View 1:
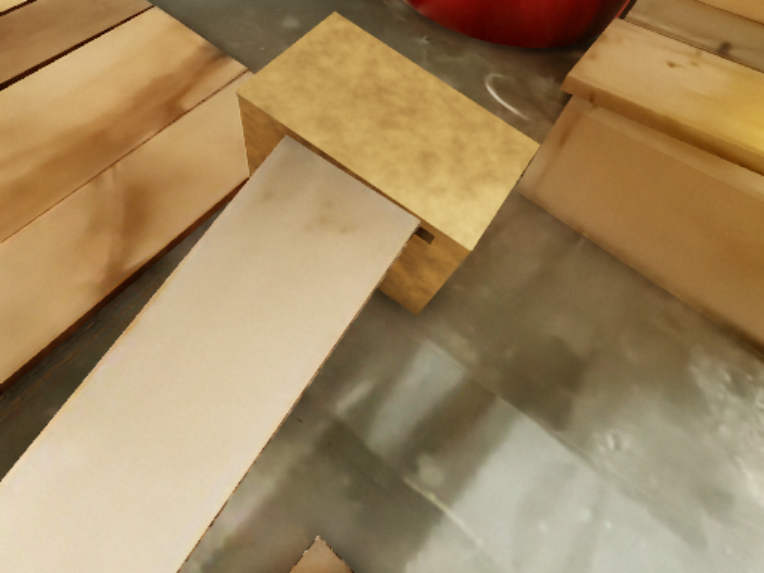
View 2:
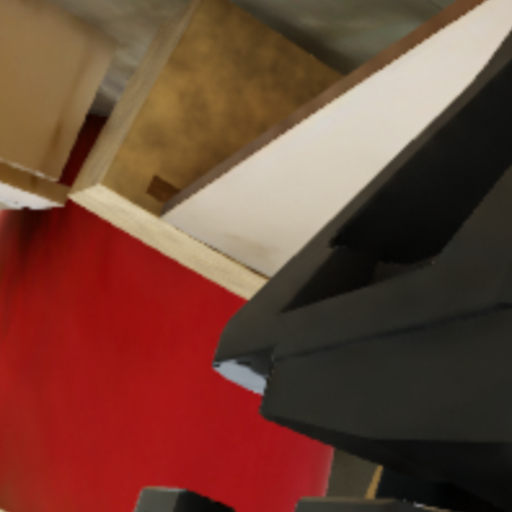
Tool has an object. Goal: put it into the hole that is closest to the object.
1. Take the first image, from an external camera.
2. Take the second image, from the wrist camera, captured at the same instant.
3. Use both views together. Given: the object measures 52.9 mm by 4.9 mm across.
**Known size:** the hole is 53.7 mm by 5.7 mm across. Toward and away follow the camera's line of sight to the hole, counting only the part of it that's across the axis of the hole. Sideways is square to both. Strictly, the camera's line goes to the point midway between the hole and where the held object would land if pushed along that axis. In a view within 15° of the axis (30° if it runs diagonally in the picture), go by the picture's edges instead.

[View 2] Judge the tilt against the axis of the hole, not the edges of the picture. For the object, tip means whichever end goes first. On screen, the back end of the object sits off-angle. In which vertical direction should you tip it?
Down
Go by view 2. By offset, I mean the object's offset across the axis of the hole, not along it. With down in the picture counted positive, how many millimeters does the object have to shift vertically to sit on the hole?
-6.7 mm
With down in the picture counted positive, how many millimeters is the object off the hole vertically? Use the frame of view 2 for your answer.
6.7 mm
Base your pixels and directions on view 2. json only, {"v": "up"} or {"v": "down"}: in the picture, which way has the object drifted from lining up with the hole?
{"v": "down"}
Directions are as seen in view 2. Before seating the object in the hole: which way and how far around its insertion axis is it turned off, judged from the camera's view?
counterclockwise 2°
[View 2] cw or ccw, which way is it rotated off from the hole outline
ccw
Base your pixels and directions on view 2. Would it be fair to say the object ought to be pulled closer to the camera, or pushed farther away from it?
pulled
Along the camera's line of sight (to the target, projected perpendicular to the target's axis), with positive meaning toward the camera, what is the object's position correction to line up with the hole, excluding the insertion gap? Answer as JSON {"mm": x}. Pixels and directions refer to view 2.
{"mm": 2.6}
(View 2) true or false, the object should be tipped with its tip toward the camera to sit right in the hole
false
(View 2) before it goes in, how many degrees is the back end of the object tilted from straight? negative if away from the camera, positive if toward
-4°
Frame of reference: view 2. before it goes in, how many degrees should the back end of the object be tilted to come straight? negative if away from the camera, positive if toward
+4°
